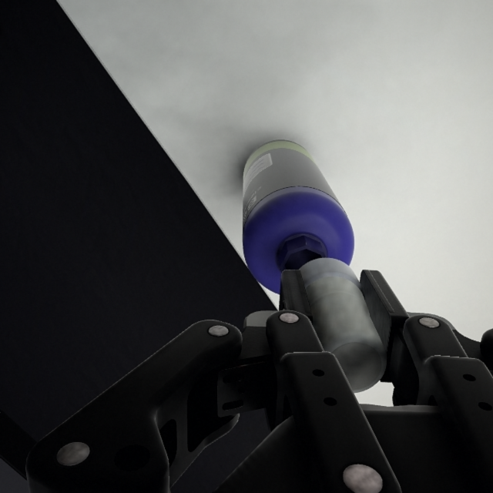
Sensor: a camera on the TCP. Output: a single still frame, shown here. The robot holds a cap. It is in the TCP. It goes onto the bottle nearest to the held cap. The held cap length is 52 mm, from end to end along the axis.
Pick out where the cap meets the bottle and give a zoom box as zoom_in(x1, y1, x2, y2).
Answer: zoom_in(220, 230, 440, 450)
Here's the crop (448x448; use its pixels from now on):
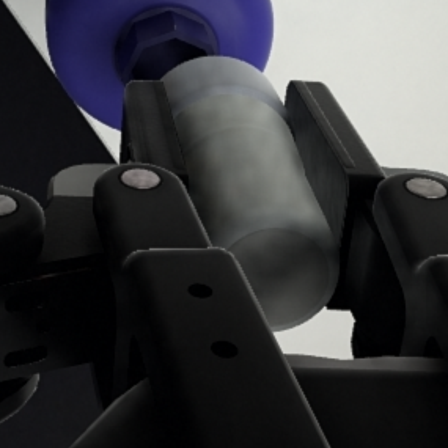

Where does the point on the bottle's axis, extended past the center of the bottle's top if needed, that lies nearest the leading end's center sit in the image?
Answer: (181, 113)

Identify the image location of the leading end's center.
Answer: (211, 119)

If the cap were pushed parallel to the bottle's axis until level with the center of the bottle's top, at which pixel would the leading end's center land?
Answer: (199, 83)

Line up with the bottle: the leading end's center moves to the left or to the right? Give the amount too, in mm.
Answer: Left, 5 mm

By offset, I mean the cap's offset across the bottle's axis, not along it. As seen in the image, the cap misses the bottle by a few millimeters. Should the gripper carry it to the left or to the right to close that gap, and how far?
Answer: To the left, 5 mm

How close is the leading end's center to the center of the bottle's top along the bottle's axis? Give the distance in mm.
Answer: 15 mm

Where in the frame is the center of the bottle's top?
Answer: (172, 77)

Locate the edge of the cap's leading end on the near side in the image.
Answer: (193, 57)

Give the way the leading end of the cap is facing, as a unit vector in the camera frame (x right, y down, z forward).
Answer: [0.00, -0.32, 0.95]

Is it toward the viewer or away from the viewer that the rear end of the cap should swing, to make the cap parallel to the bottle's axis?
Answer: Away

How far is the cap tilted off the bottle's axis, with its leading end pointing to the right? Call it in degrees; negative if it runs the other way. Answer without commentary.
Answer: -1

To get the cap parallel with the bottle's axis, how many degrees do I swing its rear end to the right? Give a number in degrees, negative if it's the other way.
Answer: -1

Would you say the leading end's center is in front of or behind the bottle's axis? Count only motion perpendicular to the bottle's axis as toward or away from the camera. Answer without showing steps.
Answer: Behind

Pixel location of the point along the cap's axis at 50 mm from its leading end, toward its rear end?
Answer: (269, 272)
